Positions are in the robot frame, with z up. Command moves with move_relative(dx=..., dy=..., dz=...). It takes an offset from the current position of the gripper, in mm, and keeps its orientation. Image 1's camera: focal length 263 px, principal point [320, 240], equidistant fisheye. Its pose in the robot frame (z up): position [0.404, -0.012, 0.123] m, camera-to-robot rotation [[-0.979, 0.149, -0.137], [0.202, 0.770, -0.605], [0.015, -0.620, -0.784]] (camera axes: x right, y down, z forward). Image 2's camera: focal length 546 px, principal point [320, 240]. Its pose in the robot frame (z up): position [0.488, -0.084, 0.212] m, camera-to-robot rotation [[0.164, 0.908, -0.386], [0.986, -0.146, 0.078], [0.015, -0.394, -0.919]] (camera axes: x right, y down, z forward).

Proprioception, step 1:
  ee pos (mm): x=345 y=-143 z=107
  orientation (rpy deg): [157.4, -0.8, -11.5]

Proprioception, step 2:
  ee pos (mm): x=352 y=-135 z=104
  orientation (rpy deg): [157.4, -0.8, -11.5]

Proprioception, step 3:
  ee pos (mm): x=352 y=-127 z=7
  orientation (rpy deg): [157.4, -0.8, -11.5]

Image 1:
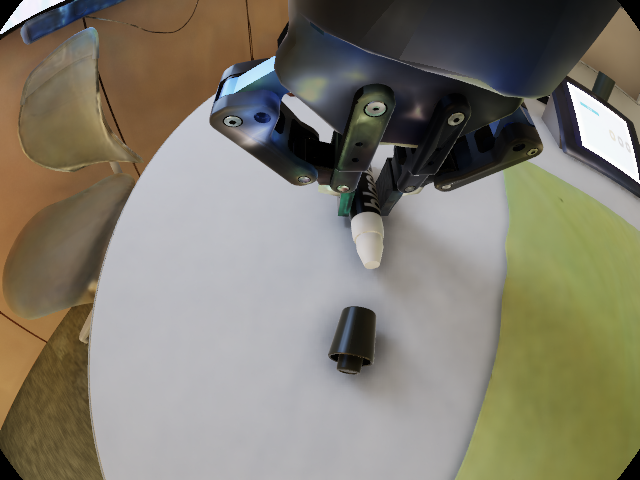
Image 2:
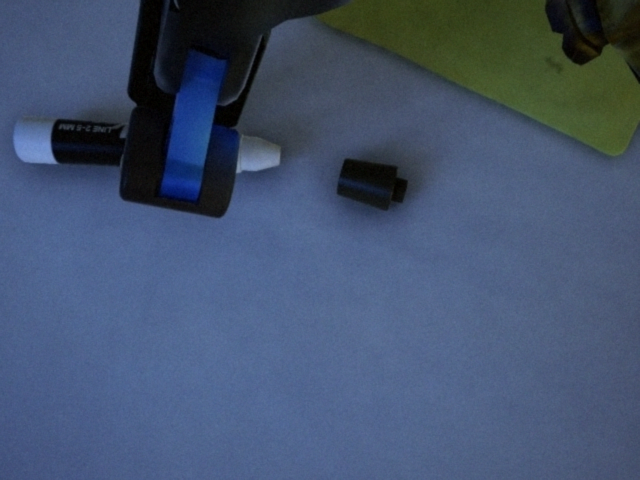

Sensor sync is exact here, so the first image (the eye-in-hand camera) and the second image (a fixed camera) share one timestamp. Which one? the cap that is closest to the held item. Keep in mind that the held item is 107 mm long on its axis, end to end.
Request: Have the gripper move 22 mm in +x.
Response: move_relative(dx=22, dy=0, dz=0)
